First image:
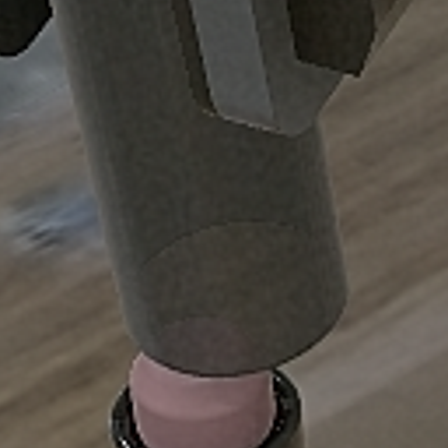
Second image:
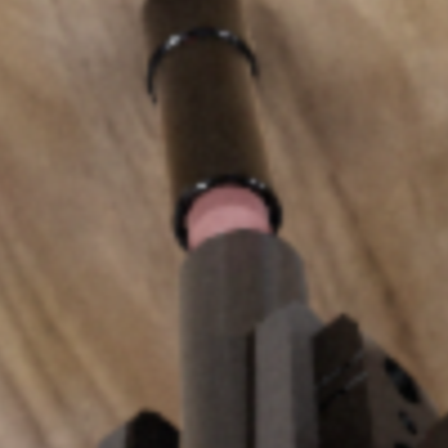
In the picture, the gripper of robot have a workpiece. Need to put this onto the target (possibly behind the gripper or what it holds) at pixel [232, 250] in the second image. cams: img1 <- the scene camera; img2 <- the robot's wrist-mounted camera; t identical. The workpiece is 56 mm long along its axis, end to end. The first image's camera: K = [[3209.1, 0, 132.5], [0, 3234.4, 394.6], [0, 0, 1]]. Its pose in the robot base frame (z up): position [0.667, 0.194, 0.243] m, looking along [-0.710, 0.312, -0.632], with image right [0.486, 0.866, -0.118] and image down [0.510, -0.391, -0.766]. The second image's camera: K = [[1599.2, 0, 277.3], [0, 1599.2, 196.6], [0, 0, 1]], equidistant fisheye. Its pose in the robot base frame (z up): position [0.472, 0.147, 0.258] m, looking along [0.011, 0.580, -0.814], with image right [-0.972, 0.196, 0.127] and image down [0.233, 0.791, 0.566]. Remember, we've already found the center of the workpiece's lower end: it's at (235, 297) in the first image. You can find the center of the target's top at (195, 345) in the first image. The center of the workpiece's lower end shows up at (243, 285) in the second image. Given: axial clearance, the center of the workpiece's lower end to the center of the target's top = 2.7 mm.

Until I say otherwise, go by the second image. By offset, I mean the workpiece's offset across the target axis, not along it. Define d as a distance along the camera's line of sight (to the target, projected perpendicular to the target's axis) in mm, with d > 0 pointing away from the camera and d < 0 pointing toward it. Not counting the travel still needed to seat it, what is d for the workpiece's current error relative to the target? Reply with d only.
4
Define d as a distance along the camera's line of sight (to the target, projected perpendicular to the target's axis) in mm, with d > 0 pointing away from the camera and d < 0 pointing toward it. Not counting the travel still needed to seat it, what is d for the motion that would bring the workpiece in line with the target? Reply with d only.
-4
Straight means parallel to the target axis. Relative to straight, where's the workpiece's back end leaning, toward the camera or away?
It's leaning toward the camera.
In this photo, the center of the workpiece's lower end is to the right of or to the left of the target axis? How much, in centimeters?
0.1 cm right
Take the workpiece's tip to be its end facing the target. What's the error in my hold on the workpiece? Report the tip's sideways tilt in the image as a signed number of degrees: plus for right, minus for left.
3°
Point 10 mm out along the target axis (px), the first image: (182, 247)
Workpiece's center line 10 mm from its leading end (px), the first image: (216, 205)
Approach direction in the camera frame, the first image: [0.12, 0.77, 0.63]
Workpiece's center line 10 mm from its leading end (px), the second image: (246, 326)
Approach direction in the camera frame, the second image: [-0.13, -0.57, 0.81]
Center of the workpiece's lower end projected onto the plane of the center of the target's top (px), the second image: (240, 273)
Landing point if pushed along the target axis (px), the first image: (238, 323)
